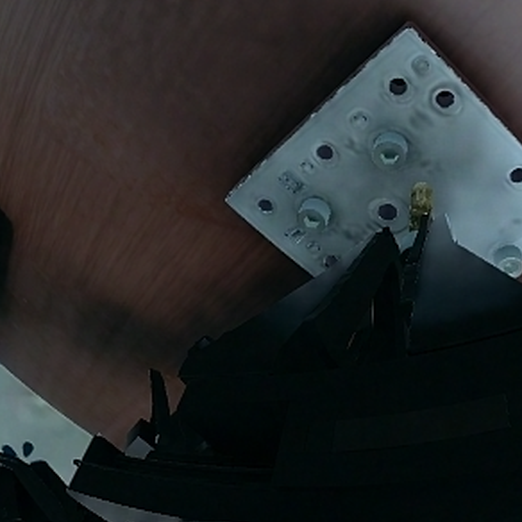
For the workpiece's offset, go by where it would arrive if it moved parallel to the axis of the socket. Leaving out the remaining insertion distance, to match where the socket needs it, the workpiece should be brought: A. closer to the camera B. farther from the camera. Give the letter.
B

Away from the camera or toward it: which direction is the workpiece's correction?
Away from the camera.

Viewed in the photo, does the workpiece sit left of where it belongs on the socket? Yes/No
No

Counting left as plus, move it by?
12.2 mm

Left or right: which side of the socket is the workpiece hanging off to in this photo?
right
